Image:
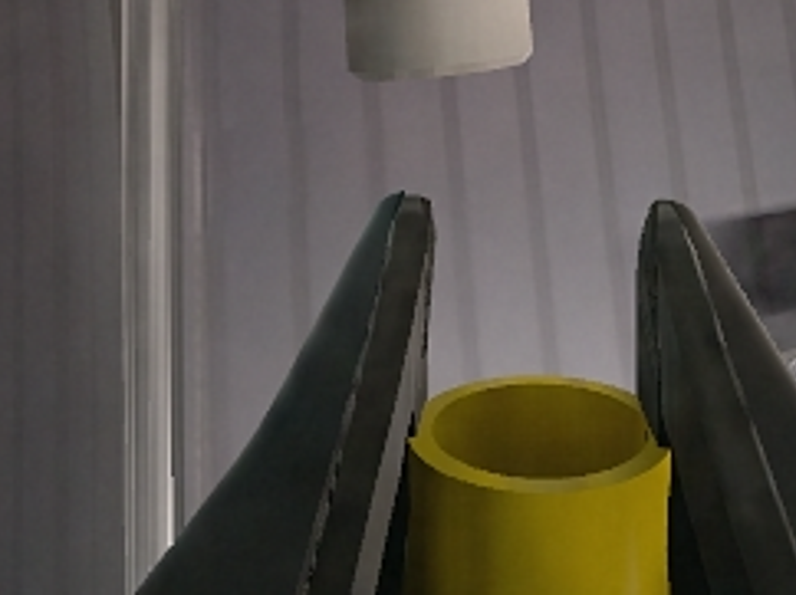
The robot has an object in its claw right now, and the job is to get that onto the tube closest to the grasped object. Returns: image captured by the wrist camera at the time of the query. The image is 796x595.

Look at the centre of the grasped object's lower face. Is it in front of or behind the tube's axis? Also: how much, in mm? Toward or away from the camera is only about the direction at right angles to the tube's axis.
Hard to tell from this view: probably between 15.0 mm in front and 3.0 mm behind. A closer look or another angle would help.

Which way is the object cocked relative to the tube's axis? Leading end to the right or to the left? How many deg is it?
Right, 6 degrees

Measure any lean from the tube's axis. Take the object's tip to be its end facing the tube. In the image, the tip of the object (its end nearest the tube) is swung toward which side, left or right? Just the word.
right

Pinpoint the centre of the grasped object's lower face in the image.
[540, 425]

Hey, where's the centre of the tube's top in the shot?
[442, 69]

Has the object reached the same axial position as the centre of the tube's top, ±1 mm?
No

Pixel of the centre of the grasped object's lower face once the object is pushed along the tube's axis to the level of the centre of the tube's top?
[505, 63]

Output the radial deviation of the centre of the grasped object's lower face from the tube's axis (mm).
6.8 mm
